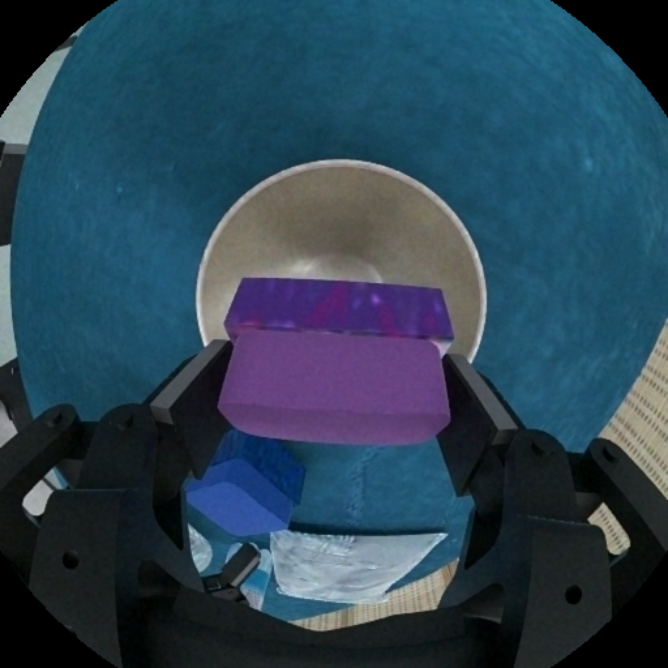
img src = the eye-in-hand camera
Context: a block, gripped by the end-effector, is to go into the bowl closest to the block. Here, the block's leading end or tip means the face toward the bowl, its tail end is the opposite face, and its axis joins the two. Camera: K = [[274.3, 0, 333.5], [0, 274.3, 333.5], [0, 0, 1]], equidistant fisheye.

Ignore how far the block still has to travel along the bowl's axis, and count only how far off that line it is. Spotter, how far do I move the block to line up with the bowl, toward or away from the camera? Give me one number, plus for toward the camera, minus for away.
-5.1 mm

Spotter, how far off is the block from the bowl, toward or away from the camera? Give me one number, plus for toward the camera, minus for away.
+5.1 mm

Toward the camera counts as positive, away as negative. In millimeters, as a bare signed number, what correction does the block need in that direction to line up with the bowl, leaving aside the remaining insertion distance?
-5.1

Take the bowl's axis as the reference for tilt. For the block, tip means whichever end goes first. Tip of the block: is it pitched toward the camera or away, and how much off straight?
Toward, 31°

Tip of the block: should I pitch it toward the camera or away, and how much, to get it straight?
Away, 31°
